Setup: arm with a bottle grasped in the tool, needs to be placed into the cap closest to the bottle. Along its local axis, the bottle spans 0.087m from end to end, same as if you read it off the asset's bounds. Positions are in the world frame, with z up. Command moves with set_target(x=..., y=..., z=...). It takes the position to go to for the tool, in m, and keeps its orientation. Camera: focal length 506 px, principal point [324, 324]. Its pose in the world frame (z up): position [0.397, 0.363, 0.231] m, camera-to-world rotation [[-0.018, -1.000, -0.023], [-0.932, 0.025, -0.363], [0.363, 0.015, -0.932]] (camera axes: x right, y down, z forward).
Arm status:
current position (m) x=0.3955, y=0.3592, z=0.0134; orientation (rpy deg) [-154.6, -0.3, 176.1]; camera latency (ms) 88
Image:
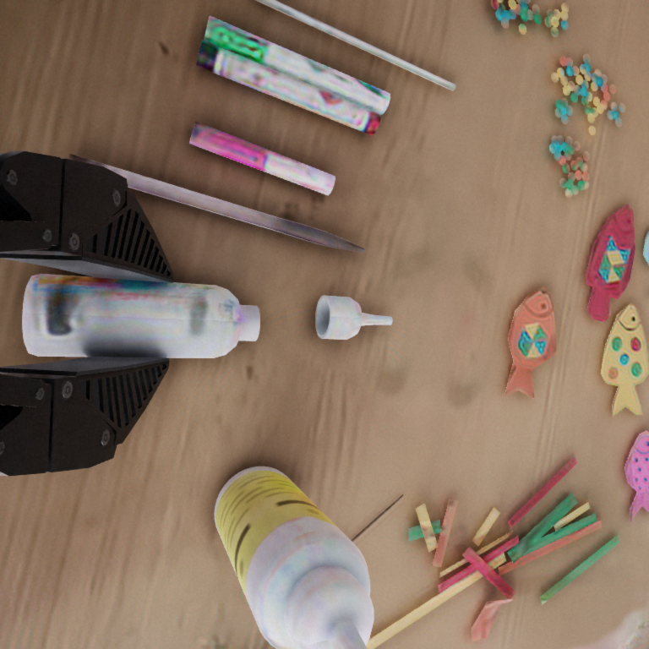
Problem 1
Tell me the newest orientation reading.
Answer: [-154.6, -0.3, 176.1]
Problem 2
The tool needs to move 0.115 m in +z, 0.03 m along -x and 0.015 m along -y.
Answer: set_target(x=0.3655, y=0.3442, z=0.1284)
